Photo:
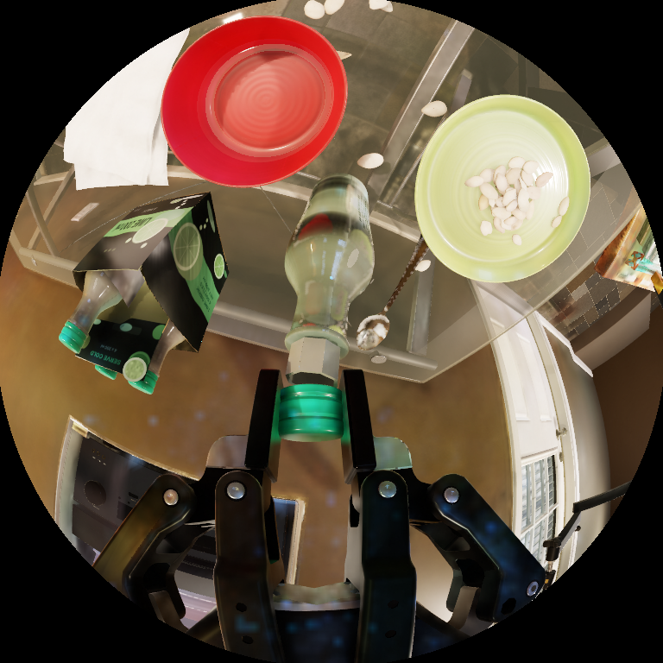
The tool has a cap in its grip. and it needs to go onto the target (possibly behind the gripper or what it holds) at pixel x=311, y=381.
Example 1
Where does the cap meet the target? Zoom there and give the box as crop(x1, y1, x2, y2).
crop(270, 330, 400, 460)
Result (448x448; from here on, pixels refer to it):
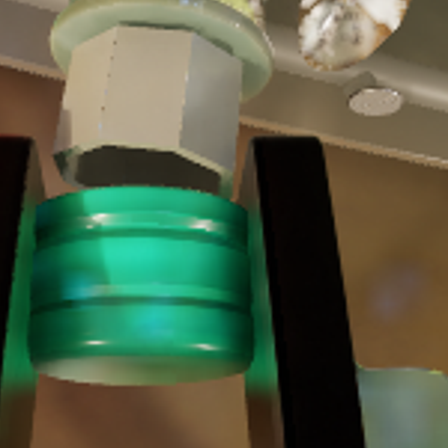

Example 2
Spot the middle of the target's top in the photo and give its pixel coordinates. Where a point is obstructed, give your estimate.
(144,178)

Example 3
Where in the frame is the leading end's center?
(139,225)

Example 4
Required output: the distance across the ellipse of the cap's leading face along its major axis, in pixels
230 px

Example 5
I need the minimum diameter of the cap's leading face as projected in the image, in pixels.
74 px

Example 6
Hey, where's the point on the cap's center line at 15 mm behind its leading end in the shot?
(140,356)

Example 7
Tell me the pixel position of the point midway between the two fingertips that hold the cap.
(141,194)

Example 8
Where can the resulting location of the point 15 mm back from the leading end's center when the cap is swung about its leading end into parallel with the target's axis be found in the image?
(122,355)

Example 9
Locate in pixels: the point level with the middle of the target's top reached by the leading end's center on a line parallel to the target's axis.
(143,194)

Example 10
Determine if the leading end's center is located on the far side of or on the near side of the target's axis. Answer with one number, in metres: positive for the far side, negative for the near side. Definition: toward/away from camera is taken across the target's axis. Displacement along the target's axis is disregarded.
0.0053

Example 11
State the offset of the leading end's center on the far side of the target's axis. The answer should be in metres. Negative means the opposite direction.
0.0053

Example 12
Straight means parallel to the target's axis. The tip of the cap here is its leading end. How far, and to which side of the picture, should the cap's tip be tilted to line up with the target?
7° to the right

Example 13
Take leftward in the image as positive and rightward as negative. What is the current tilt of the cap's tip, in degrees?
7°
